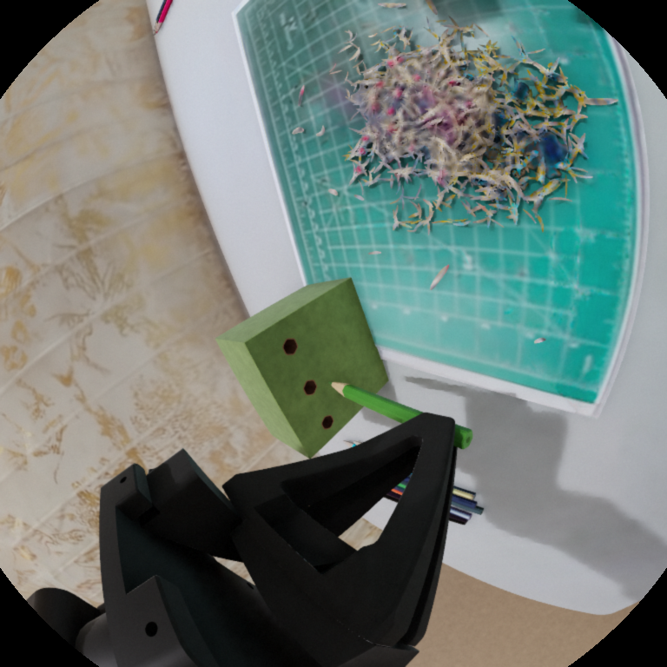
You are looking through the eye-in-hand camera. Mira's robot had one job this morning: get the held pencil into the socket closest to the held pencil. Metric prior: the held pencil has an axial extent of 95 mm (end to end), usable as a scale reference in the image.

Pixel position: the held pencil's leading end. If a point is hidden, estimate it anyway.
[328, 382]
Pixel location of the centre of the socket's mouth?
[310, 387]
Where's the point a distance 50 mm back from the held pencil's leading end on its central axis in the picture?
[385, 406]
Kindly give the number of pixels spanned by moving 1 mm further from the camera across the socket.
1.3
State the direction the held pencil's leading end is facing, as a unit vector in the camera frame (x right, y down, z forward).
[-0.54, -0.09, 0.84]
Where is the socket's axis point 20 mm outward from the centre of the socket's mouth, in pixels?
[331, 393]
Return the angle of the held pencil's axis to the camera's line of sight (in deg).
35°
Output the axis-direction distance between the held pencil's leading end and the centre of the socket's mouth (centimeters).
0.8 cm
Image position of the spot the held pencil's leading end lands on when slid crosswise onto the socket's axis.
[318, 390]
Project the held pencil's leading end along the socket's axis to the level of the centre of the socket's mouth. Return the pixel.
[320, 380]
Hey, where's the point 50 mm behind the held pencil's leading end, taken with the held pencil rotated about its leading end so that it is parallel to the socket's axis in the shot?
[395, 397]
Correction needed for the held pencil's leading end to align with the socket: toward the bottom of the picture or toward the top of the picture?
down
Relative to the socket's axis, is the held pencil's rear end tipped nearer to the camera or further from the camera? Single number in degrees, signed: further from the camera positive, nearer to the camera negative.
-7
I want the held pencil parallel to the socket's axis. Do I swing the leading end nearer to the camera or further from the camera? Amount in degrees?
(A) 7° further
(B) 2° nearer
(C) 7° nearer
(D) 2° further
C
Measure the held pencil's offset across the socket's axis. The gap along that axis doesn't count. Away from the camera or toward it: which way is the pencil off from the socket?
away
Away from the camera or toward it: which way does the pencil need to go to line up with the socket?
toward
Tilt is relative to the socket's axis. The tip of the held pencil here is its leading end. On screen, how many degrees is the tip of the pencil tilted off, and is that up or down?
6°, up
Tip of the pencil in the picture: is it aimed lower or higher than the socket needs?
higher
